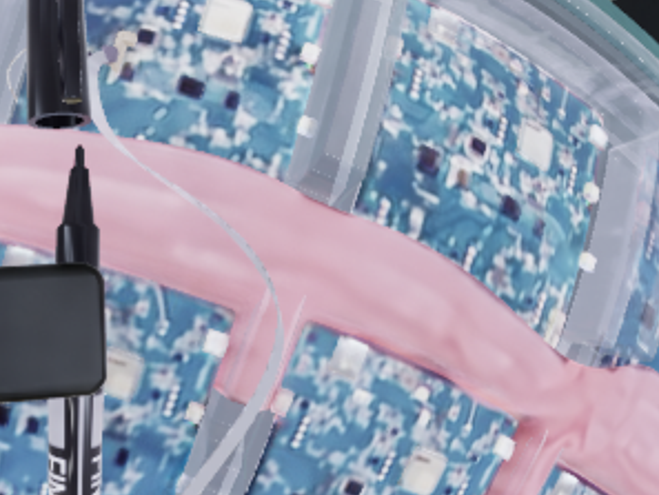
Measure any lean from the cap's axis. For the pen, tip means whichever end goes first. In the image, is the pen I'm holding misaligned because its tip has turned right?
Yes

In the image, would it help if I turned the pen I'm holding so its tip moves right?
No

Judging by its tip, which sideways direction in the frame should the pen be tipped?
Left

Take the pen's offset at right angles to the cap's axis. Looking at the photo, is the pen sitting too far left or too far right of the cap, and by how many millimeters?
Too far right, 3.2 mm

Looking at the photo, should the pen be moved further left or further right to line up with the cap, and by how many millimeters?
Further left, 3.2 mm
